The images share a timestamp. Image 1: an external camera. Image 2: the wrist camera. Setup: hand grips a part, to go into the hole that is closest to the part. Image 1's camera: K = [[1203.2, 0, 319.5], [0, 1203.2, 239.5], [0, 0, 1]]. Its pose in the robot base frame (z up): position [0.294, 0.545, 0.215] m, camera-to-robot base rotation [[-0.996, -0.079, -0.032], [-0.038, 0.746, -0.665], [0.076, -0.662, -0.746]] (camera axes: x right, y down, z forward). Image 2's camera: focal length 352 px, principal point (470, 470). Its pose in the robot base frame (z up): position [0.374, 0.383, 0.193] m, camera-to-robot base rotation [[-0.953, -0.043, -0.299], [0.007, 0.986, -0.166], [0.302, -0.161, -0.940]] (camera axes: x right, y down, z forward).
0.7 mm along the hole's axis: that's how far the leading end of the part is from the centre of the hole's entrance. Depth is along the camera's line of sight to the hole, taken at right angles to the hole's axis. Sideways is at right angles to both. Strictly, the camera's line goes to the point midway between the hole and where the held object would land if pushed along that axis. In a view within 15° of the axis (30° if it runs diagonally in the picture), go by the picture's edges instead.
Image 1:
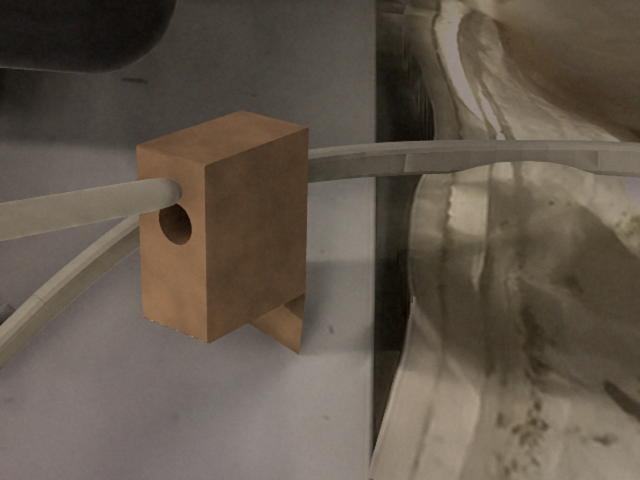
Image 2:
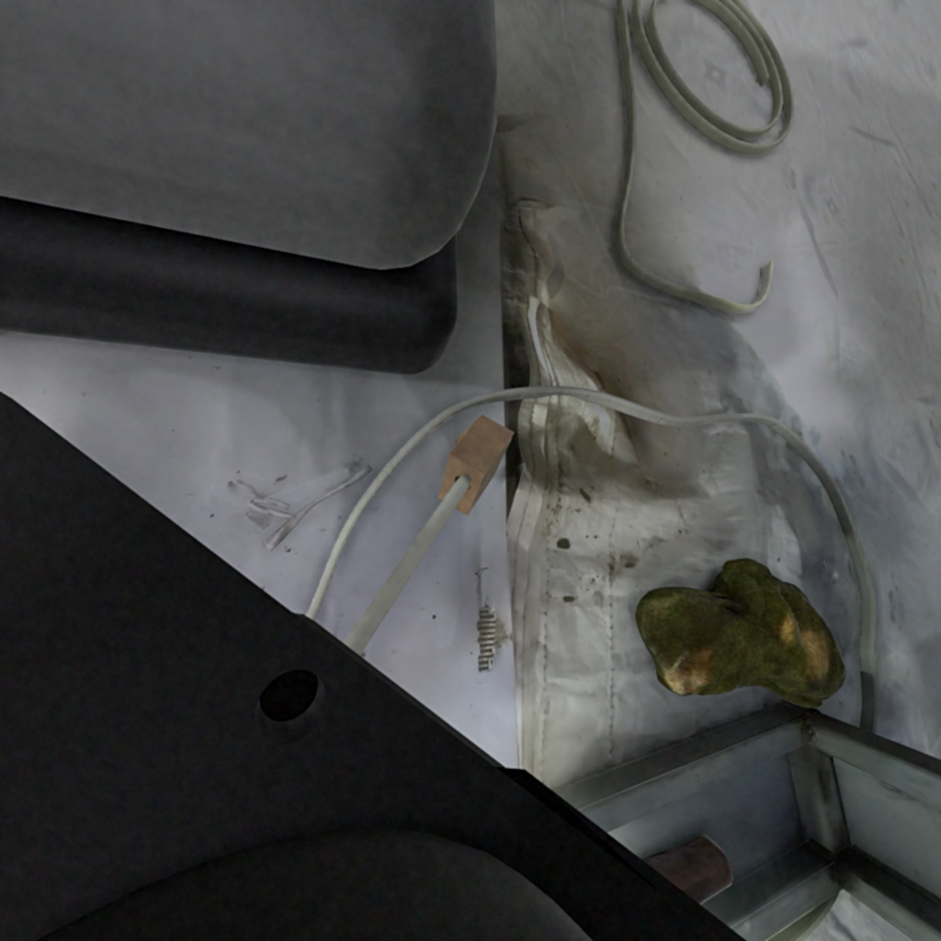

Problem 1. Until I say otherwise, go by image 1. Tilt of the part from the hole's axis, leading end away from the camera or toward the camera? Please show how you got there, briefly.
If it were straight, the part would be seen about 48° from end-on
It's seen about 41° from end-on
Its tail end leans 48 - 41 = 7° toward the camera, so its leading end points away from the camera
Final answer: away

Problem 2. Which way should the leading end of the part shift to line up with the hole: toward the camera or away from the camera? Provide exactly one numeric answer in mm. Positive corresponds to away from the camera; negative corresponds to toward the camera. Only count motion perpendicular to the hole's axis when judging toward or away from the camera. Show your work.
Image 1: leading end at (176, 190), hole at (175, 223)
Image 2: leading end at (467, 476), hole at (462, 483)
Let g be the gap along the axis, d the offset away from image 1's camera, and s the offset downward in image 1
s ≈ -6.9 mm
In image 1 it looks -3.2 mm out along the axis: 0.75 g + 0.67 d + 0.01 s = -3.2
In image 2 it looks 0.0 mm across the axis (right is positive): -0.78 d + 0.62 s = 0.0
Solving: g = 0.7 mm, d = -5.5 mm
Final answer: 5.5

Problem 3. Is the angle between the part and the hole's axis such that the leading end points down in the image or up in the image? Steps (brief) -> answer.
Leading end at (176, 190)
30 mm back along its center line: (83, 207)
If it were straight, that would be at (77, 228)
The difference has a component of 17.5 px up in the image
At about 4.81 px/mm, that's 17.5 / 4.81 = 3.6 mm
Its tail end leans asin(3.6 / 30) = 7° that way, so its leading end points down in the image
Final answer: down
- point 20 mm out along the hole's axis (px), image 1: (111, 249)
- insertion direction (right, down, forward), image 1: [0.60, -0.30, 0.74]
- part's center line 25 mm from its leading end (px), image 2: (447, 507)
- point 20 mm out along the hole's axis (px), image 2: (443, 509)
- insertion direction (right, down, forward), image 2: [0.48, -0.65, 0.59]
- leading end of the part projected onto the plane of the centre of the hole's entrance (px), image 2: (468, 475)
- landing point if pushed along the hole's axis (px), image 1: (178, 189)

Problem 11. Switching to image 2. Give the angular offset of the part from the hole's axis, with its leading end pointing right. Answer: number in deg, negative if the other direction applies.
-1

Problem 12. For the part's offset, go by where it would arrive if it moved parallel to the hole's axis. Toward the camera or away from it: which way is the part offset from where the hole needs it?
Toward
